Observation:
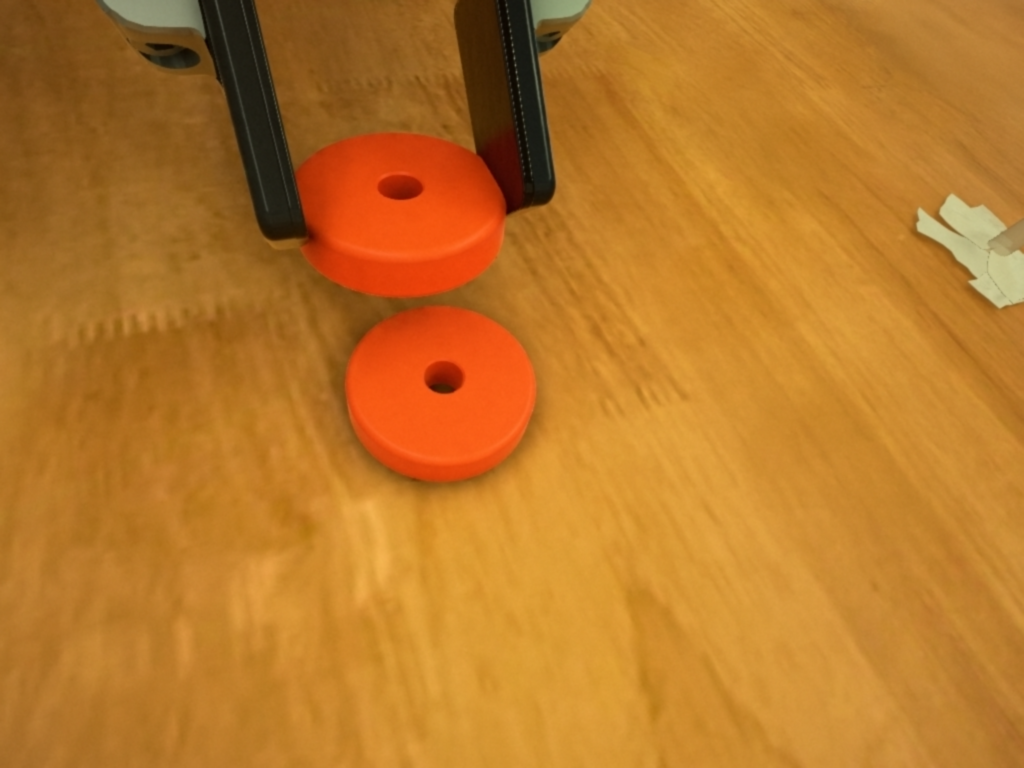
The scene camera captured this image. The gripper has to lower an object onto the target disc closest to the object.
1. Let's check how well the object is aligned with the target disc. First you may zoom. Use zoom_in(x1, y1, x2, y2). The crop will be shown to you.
zoom_in(160, 30, 600, 470)
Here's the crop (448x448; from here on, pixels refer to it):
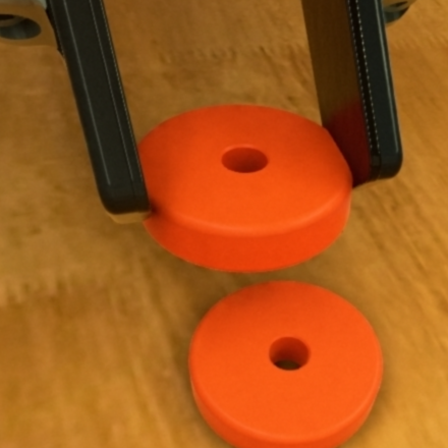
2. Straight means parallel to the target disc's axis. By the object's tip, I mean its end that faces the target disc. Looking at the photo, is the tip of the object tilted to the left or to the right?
To the right.
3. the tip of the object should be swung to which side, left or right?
left
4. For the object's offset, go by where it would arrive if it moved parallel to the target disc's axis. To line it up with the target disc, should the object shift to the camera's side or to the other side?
the camera's side
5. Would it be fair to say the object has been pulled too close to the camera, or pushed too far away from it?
pushed
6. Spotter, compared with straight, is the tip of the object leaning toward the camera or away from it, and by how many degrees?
Toward the camera, 5°
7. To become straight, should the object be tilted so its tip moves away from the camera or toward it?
It should be tilted so its tip moves away from the camera.
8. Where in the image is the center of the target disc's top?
(289,352)
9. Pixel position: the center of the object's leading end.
(247,204)
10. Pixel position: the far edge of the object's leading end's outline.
(253,147)
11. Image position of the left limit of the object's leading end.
(141,199)
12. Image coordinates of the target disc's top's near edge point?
(286,441)
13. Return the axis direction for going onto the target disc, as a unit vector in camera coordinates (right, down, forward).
[-0.16, 0.54, 0.83]
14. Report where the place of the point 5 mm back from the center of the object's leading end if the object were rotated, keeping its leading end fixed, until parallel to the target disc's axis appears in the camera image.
(247,183)
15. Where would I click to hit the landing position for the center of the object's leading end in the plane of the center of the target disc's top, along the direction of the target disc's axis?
(247,270)
